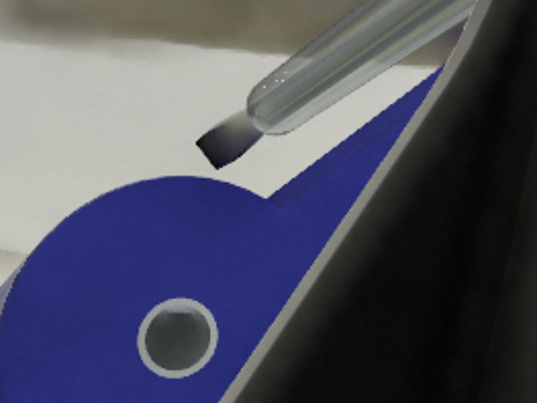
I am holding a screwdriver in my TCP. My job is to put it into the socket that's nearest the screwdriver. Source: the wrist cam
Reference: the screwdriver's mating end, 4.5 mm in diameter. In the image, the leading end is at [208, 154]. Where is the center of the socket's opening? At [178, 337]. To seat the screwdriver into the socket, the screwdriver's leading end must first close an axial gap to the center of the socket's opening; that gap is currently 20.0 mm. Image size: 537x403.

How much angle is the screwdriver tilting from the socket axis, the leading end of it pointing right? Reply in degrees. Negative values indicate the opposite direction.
-2
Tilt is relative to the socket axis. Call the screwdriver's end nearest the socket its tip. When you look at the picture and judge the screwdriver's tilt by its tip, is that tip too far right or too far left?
The tip is too far left.
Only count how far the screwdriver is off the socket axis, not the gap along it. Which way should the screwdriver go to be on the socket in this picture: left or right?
right
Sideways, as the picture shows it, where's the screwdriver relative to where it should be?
Too far left
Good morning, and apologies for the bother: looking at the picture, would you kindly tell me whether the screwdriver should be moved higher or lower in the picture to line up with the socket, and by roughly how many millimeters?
Lower, by 8.3 mm
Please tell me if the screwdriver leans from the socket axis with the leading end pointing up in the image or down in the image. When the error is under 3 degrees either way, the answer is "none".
up
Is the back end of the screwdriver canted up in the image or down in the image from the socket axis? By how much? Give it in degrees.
4 degrees down
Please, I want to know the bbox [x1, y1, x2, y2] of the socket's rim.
[145, 305, 210, 370]
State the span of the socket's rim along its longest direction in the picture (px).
69
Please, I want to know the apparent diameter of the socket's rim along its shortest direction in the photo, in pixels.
62
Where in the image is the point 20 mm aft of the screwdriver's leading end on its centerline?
[302, 87]
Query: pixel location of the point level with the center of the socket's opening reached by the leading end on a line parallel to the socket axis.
[135, 226]
